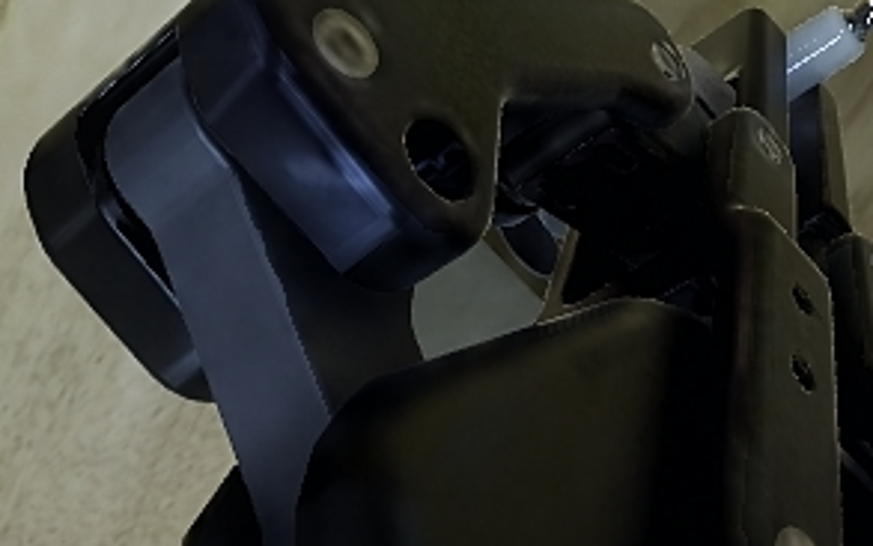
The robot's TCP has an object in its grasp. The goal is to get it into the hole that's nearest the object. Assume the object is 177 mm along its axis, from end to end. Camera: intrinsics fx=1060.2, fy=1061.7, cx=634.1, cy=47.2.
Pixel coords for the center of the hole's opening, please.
(530, 238)

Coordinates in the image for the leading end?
(546, 221)

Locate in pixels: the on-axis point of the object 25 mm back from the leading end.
(662, 148)

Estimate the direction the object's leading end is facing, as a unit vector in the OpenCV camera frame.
[-0.78, 0.53, 0.34]

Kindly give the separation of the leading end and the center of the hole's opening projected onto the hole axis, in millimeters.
1.3

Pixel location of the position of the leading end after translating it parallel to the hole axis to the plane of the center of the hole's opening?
(541, 225)

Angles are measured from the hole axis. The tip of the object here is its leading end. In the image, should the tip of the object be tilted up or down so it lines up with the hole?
down

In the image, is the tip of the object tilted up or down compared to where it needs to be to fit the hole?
up

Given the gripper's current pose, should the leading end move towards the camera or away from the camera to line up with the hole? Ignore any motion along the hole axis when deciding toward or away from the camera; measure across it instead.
Towards

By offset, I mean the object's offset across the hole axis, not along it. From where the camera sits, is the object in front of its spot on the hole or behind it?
behind
